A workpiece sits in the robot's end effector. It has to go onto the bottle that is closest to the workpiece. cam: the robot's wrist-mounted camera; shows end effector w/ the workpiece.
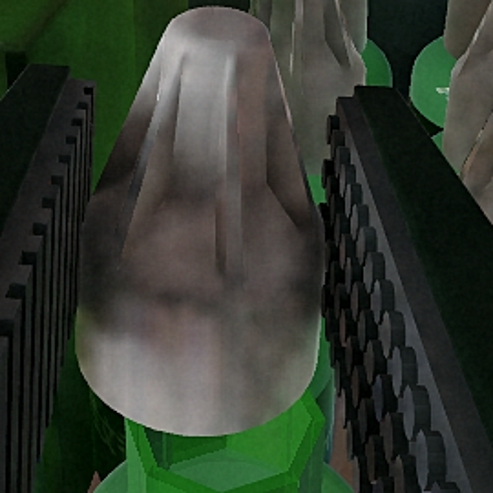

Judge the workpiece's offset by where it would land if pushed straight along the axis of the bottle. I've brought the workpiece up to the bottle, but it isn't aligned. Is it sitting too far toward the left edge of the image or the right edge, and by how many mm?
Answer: The left edge, 3.1 mm

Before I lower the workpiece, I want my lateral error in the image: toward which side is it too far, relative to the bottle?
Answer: The left.

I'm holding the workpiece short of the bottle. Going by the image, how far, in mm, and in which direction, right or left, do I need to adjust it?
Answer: 3.1 mm, right

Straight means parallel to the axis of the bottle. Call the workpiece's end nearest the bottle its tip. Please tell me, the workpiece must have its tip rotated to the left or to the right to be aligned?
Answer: To the right.

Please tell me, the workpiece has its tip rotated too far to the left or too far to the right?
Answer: Too far to the left.

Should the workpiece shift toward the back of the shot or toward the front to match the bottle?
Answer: Toward the front
